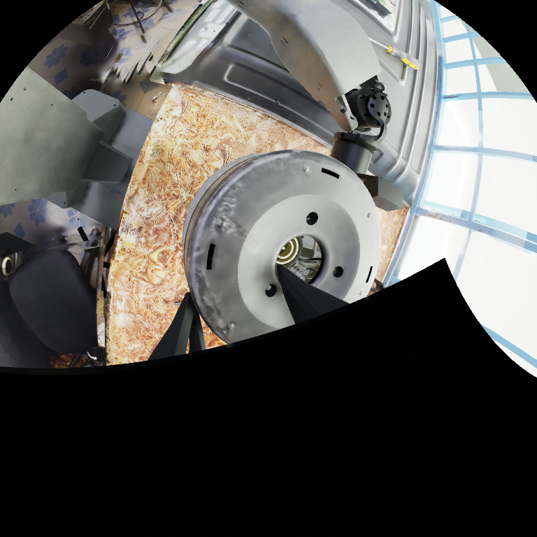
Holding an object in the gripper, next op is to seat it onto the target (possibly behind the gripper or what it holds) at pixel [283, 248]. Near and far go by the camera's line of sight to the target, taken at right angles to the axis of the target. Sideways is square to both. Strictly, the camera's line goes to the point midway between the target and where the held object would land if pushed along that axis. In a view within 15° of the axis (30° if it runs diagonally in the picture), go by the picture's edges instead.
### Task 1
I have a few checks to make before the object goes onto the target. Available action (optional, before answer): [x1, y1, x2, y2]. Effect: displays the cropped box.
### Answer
[120, 140, 380, 400]
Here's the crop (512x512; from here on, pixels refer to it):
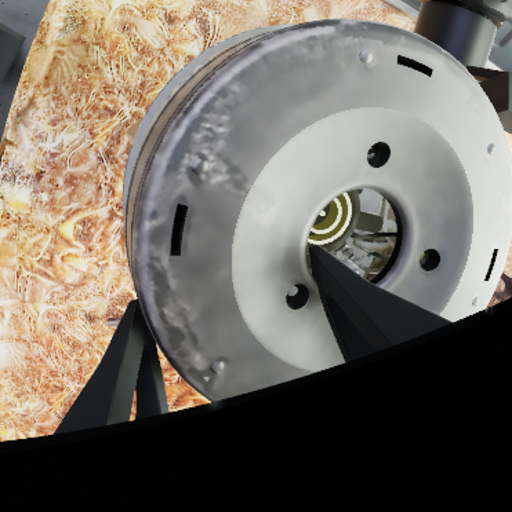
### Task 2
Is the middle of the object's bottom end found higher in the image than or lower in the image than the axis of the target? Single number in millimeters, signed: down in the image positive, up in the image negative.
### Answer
3.0
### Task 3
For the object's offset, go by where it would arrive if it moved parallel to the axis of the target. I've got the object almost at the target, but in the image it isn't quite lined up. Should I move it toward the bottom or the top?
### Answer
top
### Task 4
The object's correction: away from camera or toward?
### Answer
Toward the camera.
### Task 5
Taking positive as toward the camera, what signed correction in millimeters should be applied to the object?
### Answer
+4.3 mm
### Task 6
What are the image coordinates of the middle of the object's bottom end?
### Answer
[330, 227]
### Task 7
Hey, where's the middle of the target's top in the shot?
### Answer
[322, 213]
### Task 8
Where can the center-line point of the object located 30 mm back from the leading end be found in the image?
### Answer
[371, 251]
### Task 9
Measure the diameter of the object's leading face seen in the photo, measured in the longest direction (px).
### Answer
378 px
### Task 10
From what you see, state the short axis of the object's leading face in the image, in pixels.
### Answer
336 px
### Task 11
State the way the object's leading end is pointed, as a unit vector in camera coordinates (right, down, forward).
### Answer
[-0.37, -0.32, 0.88]
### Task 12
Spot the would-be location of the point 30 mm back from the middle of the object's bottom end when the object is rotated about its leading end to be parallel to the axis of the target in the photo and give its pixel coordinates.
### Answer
[370, 253]
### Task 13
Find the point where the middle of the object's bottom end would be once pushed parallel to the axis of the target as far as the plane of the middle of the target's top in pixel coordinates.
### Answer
[326, 224]
